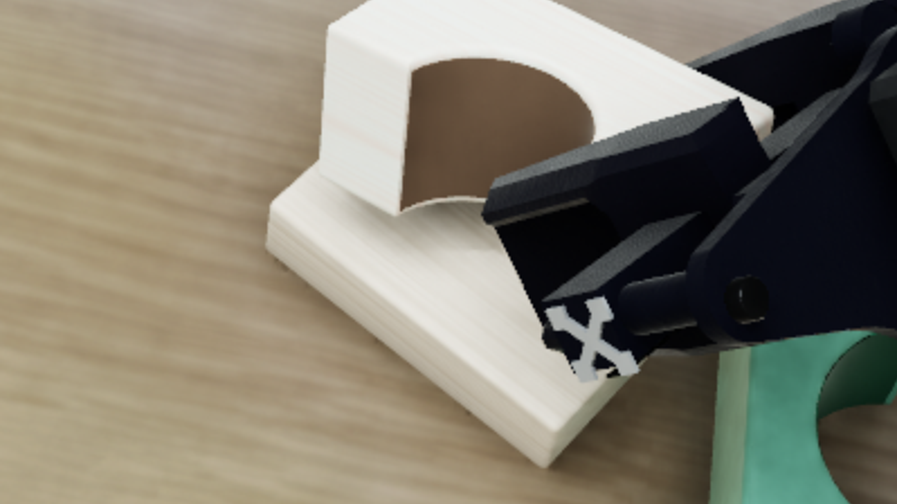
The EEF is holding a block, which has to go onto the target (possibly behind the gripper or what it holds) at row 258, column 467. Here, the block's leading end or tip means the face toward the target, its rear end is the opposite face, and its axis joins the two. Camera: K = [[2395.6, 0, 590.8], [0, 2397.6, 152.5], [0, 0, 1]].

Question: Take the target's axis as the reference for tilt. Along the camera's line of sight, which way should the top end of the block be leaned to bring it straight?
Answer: Toward the camera

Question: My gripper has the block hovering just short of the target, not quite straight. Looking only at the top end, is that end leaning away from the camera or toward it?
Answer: Away from the camera.

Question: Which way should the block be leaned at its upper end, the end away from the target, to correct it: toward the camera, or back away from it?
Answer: Toward the camera

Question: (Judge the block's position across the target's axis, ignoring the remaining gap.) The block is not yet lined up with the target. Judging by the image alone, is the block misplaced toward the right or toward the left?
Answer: Toward the right

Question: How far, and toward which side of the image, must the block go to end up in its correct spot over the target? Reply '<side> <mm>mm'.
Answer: left 8.0mm

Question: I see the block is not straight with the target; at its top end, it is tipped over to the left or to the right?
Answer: It is tipped to the left.
